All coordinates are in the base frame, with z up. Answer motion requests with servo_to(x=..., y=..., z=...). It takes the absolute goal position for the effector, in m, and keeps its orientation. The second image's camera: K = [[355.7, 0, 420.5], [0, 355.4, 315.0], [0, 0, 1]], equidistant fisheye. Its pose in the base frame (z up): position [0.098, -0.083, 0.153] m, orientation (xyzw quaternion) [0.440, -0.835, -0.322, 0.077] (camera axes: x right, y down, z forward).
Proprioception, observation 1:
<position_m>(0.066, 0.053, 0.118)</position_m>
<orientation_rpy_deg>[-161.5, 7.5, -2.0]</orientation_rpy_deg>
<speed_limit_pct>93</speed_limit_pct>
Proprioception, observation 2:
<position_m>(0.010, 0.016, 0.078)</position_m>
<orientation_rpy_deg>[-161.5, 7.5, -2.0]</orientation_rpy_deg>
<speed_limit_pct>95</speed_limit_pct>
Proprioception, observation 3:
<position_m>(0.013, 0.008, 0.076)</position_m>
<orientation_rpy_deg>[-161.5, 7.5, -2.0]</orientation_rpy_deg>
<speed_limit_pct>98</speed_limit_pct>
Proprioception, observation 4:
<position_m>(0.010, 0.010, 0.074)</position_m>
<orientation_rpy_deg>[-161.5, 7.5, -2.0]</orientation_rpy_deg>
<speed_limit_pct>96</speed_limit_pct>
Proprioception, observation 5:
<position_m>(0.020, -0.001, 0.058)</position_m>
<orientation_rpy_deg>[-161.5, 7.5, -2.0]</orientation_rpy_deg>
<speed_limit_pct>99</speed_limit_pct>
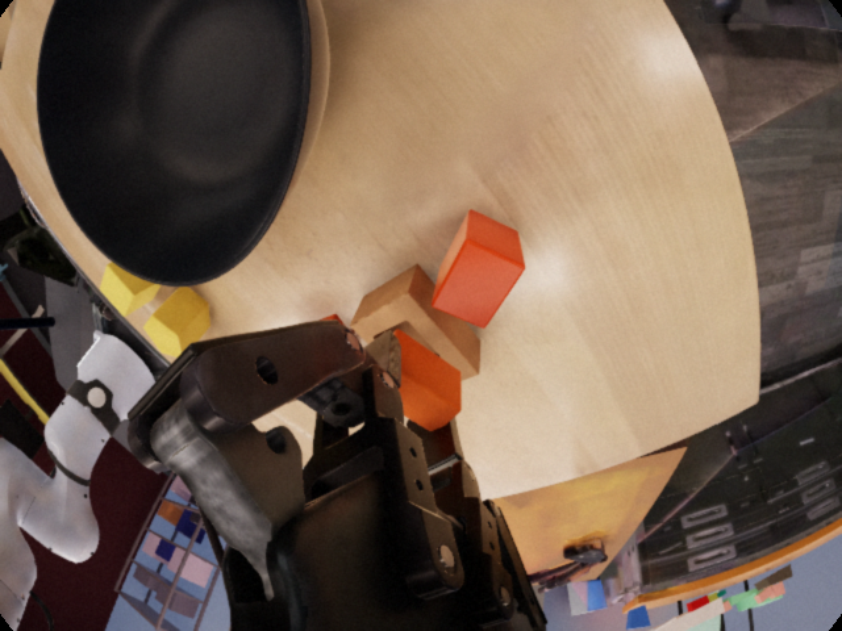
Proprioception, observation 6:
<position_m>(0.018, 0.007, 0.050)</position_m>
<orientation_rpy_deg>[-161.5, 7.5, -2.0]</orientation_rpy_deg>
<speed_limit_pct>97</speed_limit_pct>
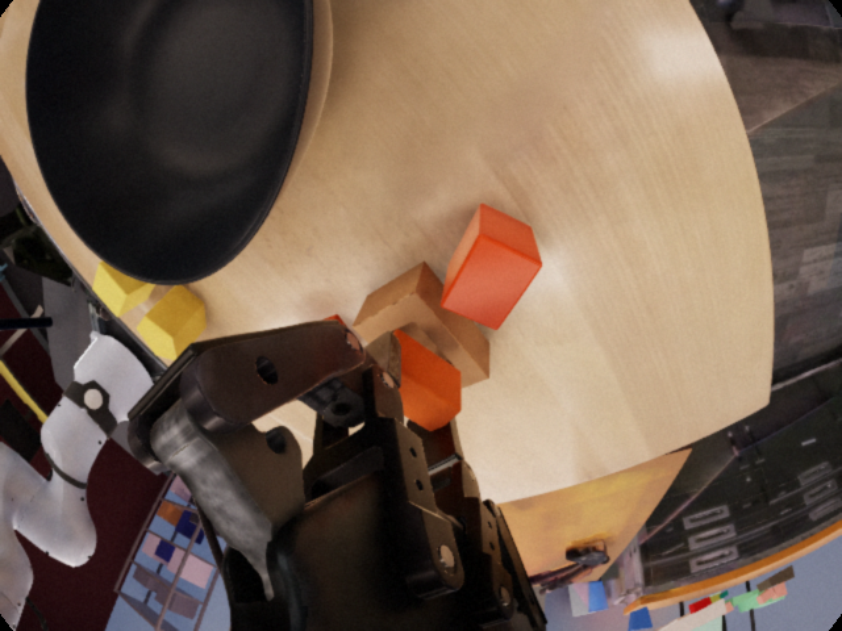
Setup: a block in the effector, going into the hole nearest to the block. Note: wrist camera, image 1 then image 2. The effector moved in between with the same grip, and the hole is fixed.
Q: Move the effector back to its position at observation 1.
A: servo_to(x=0.066, y=0.053, z=0.118)

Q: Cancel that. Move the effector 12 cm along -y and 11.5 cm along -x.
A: servo_to(x=-0.097, y=-0.113, z=0.050)
